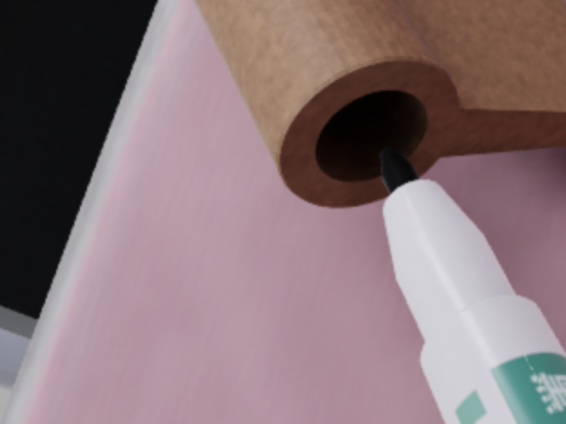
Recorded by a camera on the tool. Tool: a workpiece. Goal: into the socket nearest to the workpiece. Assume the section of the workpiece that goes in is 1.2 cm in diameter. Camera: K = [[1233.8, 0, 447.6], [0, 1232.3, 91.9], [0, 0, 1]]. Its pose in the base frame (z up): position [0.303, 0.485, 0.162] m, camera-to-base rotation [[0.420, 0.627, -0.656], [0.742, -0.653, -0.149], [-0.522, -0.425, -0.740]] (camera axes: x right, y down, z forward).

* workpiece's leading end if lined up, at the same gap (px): (378, 148)
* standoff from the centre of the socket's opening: 2.3 mm
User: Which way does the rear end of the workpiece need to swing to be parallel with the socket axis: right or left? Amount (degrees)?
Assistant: right, 3°
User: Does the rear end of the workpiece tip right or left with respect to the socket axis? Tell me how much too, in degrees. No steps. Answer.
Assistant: left, 3°
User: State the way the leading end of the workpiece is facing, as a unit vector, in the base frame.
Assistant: [-1.00, 0.06, 0.01]
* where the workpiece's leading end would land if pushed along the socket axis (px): (380, 140)
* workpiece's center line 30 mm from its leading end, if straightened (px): (486, 320)
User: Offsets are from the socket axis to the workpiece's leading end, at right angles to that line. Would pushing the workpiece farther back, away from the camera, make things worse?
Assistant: Yes
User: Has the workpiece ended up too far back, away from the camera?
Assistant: Yes
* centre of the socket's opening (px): (372, 137)
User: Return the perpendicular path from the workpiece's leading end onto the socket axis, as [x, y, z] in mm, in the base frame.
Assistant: [0.0, -0.3, 1.6]
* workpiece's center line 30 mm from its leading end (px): (476, 329)
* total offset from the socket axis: 1.6 mm
